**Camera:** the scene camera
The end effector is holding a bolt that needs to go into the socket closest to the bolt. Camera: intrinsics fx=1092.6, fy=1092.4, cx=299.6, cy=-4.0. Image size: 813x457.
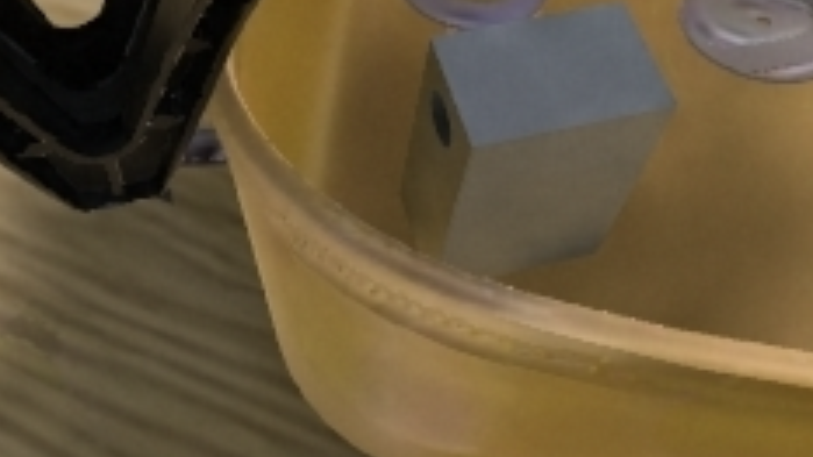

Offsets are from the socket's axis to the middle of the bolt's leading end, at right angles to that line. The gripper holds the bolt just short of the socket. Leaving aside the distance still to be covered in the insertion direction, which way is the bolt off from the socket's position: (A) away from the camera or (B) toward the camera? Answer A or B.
A
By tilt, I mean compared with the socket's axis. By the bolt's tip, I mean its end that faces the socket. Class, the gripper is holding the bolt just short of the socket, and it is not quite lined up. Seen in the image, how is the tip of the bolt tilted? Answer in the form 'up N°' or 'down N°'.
down 8°
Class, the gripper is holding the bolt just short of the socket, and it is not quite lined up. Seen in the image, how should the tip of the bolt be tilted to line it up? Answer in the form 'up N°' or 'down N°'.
up 8°
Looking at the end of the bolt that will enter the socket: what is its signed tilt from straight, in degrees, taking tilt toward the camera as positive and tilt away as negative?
-9°
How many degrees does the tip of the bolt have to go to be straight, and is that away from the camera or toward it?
9°, toward the camera
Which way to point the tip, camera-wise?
Toward the camera.
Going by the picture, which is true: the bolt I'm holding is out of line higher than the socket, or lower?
higher
